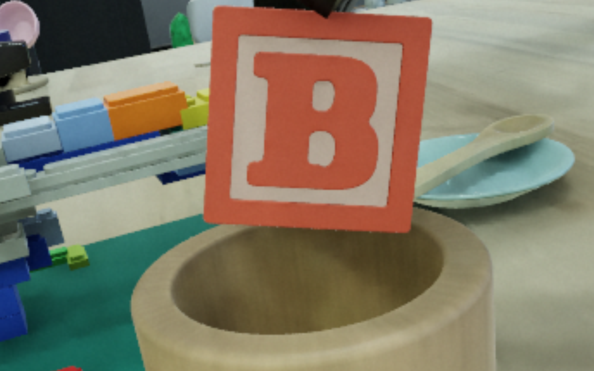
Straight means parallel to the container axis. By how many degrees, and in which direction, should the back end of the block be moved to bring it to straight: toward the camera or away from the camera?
12°, toward the camera
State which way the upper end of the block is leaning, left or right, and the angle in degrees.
Right, 12 degrees
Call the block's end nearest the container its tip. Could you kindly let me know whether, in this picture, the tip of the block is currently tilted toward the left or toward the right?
The tip is tilted toward the left.
